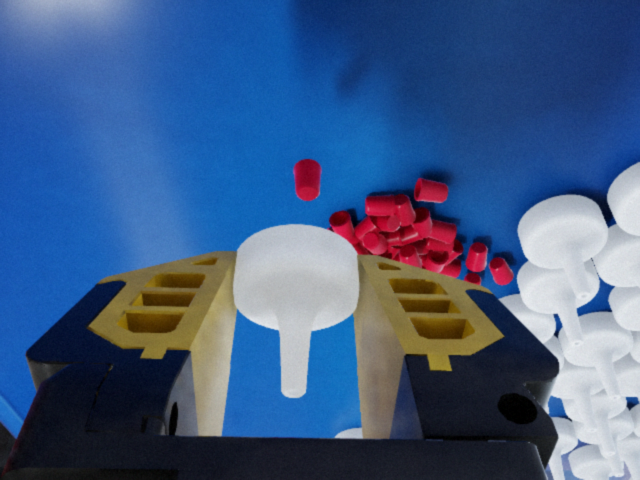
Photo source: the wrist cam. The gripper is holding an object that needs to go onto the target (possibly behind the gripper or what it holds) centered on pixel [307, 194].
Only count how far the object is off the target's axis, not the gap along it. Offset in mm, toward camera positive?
3.4 mm

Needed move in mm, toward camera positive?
-3.4 mm

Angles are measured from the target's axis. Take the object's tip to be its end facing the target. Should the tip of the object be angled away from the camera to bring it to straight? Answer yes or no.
yes

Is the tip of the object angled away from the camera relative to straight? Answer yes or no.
no

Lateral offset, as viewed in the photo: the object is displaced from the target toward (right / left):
Left

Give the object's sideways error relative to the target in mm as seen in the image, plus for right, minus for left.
-2.9 mm

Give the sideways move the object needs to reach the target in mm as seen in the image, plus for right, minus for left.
+2.9 mm
